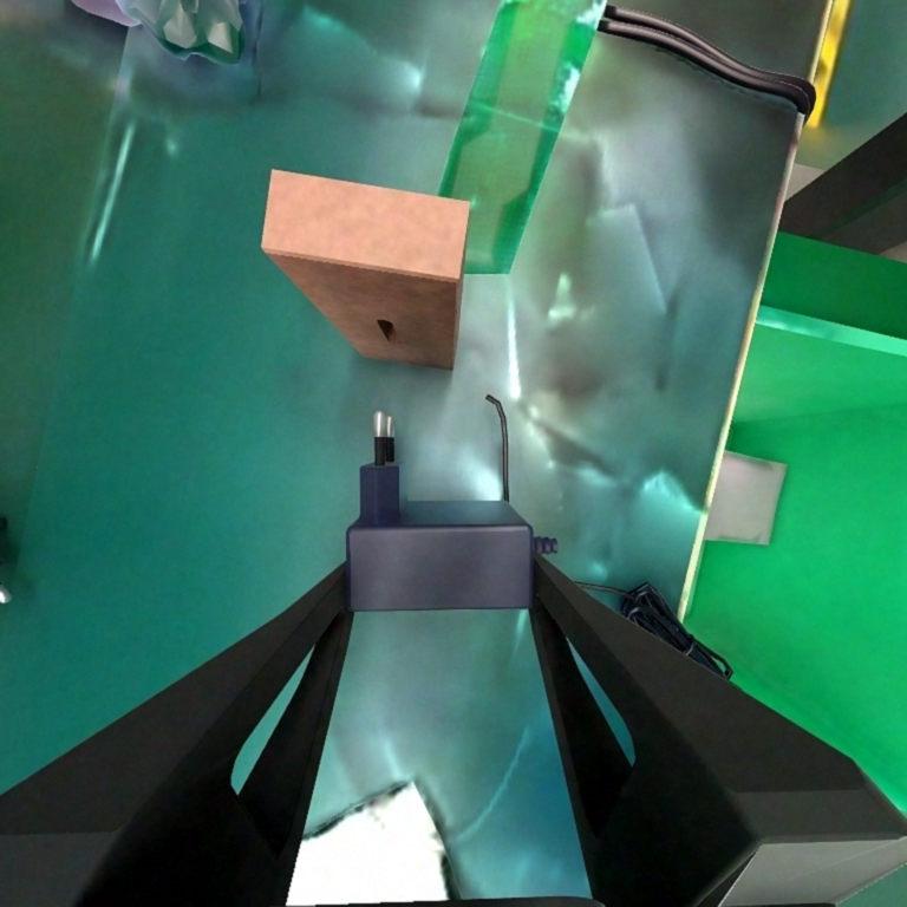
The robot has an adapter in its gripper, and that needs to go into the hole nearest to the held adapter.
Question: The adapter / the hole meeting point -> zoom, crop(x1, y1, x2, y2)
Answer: crop(210, 260, 600, 650)
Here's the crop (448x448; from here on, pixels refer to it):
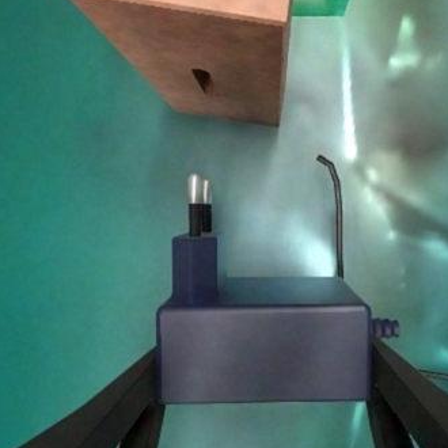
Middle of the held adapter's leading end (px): (200, 176)
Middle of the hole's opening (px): (206, 83)
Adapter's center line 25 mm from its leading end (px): (201, 252)
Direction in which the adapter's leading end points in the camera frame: [0.00, -1.00, -0.04]
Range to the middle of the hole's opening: 12.8 cm
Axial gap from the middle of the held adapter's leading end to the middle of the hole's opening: 30.3 mm
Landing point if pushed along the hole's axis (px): (214, 83)
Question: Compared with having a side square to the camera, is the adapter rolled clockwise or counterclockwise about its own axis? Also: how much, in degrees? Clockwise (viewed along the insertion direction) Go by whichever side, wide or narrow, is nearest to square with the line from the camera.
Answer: Counterclockwise, 11°
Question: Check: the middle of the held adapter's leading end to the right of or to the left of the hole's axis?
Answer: Right
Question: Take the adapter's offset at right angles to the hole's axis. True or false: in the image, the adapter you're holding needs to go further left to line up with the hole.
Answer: True
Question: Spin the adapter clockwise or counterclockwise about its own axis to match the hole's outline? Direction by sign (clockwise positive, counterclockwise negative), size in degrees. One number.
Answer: 0
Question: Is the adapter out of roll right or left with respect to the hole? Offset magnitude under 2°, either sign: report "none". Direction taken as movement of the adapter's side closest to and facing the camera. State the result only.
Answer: none
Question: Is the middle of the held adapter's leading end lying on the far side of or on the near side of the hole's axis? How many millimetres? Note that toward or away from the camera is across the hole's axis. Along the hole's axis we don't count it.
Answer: Near side, 1.9 mm
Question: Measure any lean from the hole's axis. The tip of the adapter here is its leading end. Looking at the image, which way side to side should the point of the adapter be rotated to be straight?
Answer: Right
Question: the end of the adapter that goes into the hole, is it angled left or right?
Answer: left
